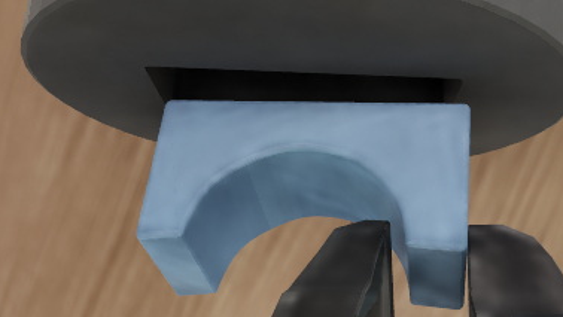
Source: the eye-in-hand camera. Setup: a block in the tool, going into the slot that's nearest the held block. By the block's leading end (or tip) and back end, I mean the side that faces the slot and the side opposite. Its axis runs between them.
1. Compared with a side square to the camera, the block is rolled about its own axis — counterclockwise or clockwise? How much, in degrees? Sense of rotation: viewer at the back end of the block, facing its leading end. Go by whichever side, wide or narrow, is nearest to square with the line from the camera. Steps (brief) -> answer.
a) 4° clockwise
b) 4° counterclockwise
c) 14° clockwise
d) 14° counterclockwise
Across its leading end, its midline runs from (181, 136) to (471, 142)
Square to the camera, that would run from (174, 116) to (467, 162)
So it's rolled about 14° counterclockwise
=> d
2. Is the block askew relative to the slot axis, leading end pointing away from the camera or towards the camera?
away
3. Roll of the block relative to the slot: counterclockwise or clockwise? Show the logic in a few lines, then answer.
Across its leading end, its midline runs from (181, 136) to (471, 142)
Matched to the slot, that would run from (176, 125) to (470, 154)
So it's rolled about 8° counterclockwise
=> counterclockwise
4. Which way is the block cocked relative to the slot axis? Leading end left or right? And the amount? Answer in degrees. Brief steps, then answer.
Leading end at (322, 139)
20 mm back along its center line: (308, 223)
If it were straight, that would be at (316, 232)
The difference has a component of 8.2 px left
At about 4.93 px/mm, that's 8.2 / 4.93 = 1.7 mm
Its back end leans asin(1.7 / 20) = 5° that way, so its leading end points right
=> right, 5°
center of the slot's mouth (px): (304, 99)
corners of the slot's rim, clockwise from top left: (137, 65), (463, 78), (447, 127), (172, 115)
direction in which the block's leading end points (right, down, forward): [0.11, -0.83, 0.55]
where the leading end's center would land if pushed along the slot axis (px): (324, 99)
